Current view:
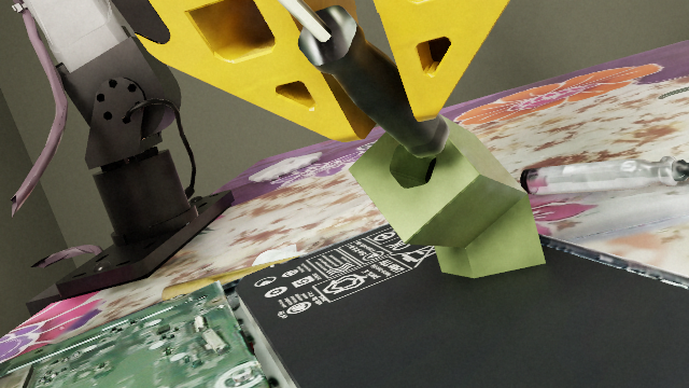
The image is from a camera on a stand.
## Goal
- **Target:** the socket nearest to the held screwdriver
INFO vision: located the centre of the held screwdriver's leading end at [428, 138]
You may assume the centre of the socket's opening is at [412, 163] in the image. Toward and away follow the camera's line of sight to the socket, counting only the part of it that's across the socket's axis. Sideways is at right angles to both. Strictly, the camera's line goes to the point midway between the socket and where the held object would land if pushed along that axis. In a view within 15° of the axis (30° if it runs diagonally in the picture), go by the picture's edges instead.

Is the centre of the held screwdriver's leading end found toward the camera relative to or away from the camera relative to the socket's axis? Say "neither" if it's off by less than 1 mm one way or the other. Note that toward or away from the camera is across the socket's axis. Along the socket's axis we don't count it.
Toward
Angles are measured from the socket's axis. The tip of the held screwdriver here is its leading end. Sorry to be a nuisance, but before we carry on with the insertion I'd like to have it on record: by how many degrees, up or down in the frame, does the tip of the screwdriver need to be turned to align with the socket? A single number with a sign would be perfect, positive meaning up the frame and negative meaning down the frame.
+8°
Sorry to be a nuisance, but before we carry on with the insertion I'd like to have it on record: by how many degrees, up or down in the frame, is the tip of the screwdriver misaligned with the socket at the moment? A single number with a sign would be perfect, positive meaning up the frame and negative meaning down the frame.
-8°
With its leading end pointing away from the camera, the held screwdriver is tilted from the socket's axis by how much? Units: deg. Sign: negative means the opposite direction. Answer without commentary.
+1
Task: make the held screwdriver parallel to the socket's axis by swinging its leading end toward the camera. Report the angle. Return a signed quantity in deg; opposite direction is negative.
+1
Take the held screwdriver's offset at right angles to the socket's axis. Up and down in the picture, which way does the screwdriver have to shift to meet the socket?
Down
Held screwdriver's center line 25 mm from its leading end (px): [388, 97]
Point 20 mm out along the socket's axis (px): [374, 150]
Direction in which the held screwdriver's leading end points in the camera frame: [0.40, 0.21, 0.89]
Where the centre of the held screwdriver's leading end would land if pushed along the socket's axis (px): [444, 145]
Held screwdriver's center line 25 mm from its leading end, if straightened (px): [378, 114]
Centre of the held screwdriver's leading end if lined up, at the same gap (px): [395, 158]
